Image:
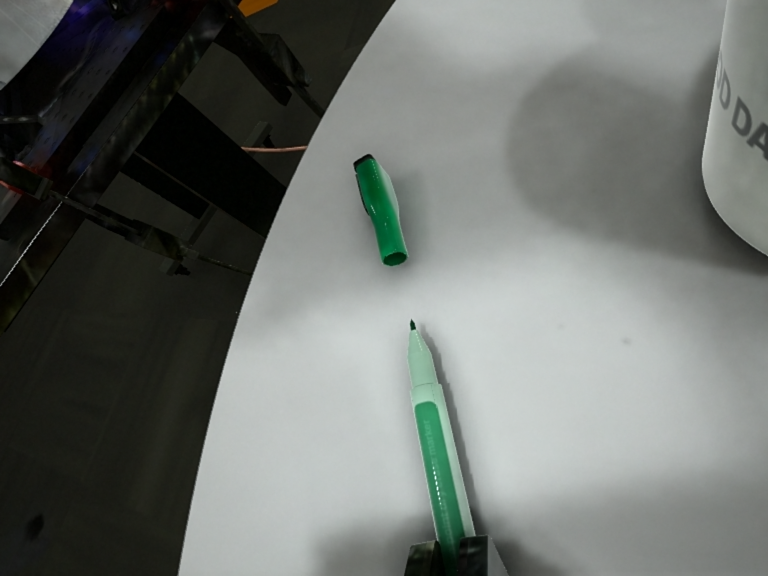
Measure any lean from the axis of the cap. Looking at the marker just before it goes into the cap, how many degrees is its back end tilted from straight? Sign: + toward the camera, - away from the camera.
+2°
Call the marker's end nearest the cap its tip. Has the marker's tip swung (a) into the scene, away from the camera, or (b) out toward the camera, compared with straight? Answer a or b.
a
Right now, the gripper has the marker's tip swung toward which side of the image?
Right
